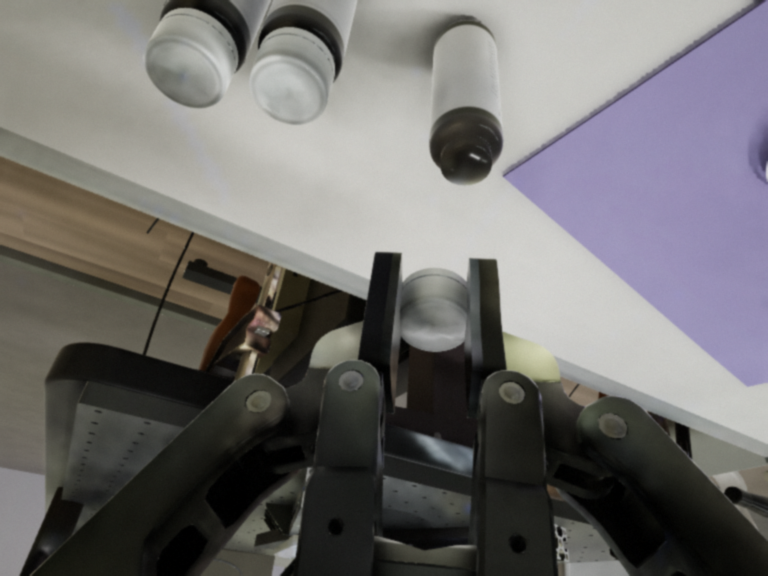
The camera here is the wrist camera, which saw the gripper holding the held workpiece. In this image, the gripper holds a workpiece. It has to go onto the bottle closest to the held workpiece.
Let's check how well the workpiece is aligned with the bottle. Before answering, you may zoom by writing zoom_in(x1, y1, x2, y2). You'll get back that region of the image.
zoom_in(260, 140, 590, 470)
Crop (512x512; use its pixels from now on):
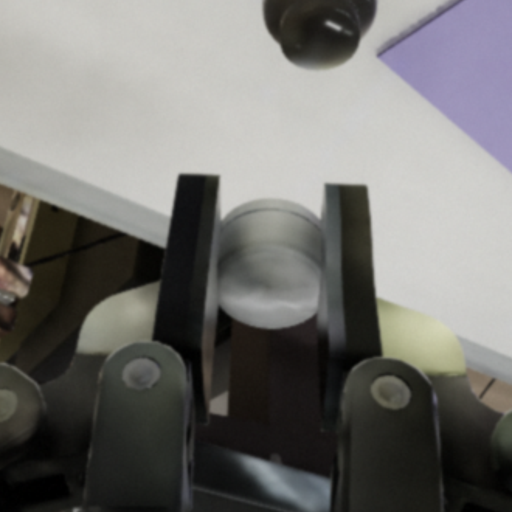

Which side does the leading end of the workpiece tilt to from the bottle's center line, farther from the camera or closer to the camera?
farther

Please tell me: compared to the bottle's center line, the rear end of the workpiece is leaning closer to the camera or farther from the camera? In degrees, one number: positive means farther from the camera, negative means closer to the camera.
-16

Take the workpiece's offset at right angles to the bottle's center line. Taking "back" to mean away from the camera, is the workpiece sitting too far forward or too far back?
too far back

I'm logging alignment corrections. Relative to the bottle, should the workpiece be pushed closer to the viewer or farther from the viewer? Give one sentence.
It should be pushed closer to the viewer.

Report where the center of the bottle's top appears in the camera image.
(319, 41)

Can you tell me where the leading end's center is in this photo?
(271, 241)

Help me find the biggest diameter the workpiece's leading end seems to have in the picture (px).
112

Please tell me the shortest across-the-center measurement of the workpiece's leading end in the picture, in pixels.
84

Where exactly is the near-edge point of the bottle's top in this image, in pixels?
(321, 10)

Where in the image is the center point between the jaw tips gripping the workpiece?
(271, 219)

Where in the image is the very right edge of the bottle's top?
(359, 40)

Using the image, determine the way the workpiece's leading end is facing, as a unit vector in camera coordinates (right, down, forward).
[0.11, -0.64, 0.76]

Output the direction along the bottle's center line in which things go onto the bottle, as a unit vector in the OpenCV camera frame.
[0.08, -0.82, 0.56]

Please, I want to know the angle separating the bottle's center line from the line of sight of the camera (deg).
42

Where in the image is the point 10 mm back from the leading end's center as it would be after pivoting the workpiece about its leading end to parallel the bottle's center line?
(270, 286)

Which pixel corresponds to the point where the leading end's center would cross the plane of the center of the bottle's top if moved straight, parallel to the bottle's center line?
(276, 92)
